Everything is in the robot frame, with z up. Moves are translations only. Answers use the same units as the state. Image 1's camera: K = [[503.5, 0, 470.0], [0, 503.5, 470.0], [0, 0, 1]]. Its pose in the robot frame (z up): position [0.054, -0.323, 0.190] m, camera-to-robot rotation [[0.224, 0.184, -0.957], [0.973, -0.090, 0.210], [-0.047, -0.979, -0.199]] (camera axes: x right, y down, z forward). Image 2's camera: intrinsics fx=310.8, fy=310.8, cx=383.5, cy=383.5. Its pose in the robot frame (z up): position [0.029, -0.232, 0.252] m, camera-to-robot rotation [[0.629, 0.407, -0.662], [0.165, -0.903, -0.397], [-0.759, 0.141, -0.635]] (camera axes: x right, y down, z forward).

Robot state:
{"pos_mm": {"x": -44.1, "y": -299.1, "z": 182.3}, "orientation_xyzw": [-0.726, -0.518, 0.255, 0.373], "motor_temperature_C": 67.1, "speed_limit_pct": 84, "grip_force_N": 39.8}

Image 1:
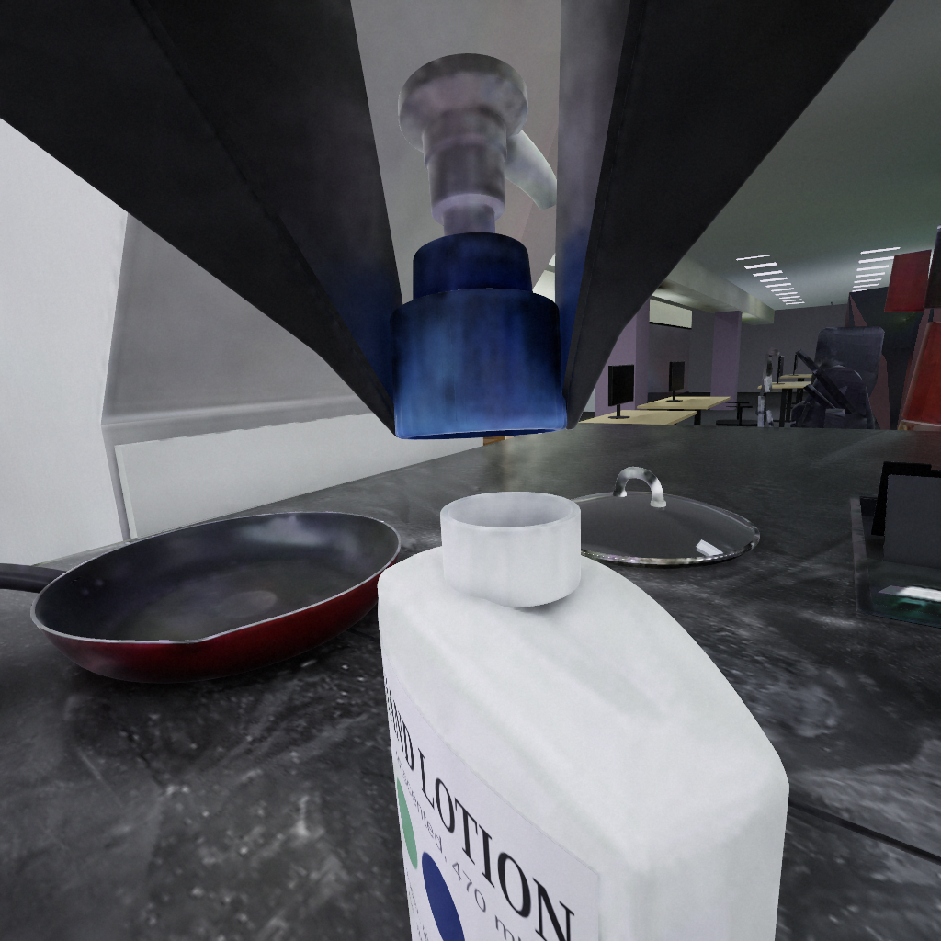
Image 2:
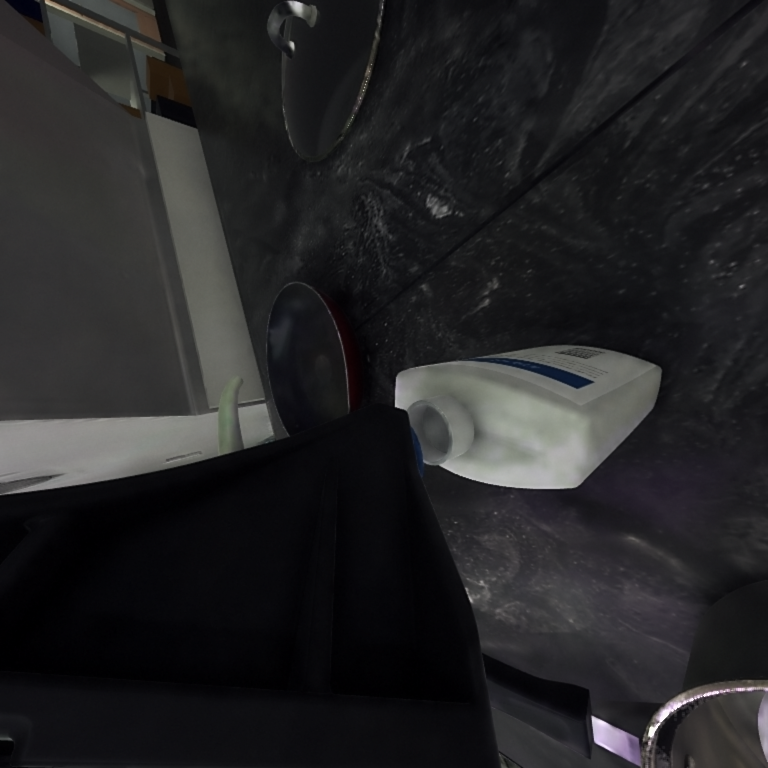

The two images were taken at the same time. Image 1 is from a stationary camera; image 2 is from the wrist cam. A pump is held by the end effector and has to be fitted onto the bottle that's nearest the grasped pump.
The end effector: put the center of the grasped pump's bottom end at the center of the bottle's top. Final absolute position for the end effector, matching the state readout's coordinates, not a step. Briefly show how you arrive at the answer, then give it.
Now at {"x": -44.1, "y": -299.1, "z": 182.3}
Move by {"x": -1.3, "y": 5.1, "z": -14.5}
x: -44.1 - 1.3 = -45.4
y: -299.1 + 5.1 = -294.0
z: 182.3 - 14.5 = 167.8
Answer: {"x": -45.4, "y": -294.0, "z": 167.8}
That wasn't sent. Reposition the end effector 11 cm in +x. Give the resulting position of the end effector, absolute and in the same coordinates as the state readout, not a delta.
{"x": 65.9, "y": -299.1, "z": 182.3}
